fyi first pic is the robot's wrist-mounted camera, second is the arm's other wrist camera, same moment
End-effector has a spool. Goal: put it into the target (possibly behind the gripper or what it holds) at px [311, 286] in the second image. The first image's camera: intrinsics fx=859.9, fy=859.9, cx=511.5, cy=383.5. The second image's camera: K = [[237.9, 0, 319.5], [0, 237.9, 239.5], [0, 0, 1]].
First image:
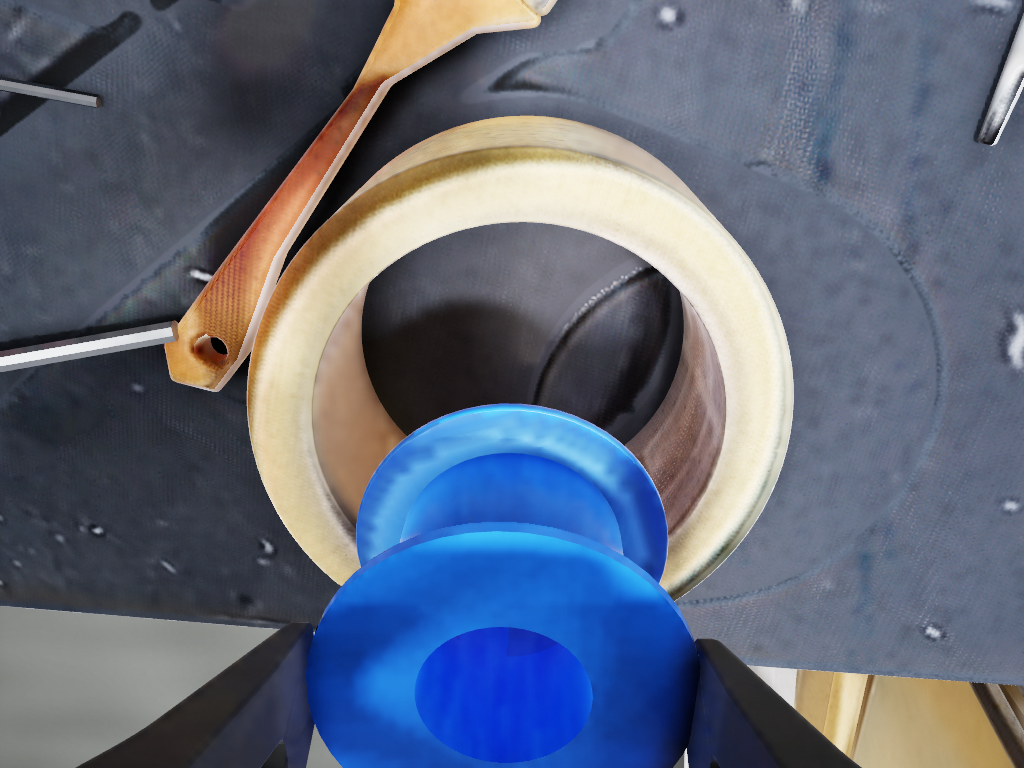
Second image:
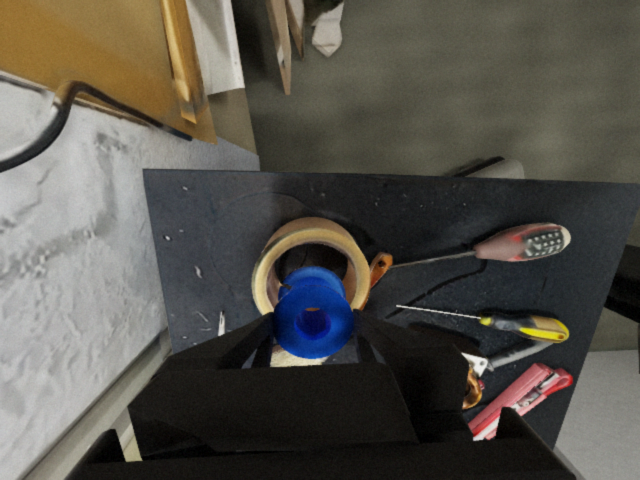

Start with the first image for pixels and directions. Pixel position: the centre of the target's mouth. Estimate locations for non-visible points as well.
[519, 429]

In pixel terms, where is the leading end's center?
[511, 541]

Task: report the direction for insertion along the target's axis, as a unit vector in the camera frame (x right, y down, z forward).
[0.02, -0.39, 0.92]

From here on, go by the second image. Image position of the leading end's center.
[312, 297]

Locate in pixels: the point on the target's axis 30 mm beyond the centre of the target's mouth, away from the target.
[311, 305]

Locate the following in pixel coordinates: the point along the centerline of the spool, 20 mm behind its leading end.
[312, 311]

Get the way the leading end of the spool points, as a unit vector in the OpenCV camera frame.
[-0.04, -0.25, 0.97]

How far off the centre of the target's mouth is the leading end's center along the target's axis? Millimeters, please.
29.0 mm

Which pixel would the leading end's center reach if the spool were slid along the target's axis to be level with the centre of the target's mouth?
[311, 280]

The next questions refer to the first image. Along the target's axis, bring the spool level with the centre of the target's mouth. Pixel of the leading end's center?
[515, 458]

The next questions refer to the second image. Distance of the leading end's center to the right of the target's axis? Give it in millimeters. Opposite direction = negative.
0.4

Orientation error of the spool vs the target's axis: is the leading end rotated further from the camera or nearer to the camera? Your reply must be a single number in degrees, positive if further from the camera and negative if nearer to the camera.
2

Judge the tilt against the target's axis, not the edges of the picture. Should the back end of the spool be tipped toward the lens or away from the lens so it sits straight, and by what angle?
Away from the lens, 2°

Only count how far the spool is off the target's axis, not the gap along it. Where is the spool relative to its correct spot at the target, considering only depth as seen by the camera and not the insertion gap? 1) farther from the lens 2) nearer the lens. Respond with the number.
2

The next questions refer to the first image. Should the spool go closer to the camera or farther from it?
Closer

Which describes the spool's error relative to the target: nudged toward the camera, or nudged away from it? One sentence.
It's nudged away from the camera.

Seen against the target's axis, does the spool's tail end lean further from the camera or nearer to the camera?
Further

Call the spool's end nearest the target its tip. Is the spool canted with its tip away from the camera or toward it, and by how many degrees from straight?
Tip toward the camera, 2°
